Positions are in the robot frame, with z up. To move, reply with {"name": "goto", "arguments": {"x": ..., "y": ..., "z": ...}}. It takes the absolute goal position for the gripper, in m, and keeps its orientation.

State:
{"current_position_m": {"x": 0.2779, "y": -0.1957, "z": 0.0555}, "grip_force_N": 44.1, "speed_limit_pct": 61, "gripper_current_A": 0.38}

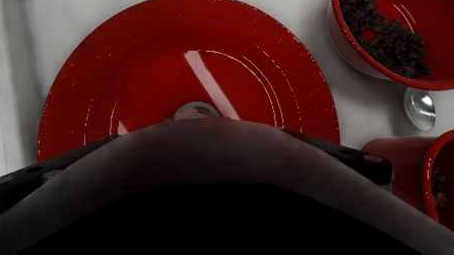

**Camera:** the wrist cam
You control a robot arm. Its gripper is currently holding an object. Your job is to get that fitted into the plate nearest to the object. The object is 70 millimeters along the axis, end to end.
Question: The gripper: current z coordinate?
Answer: 0.0555
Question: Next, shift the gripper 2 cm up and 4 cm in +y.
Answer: {"name": "goto", "arguments": {"x": 0.2779, "y": -0.1557, "z": 0.0755}}
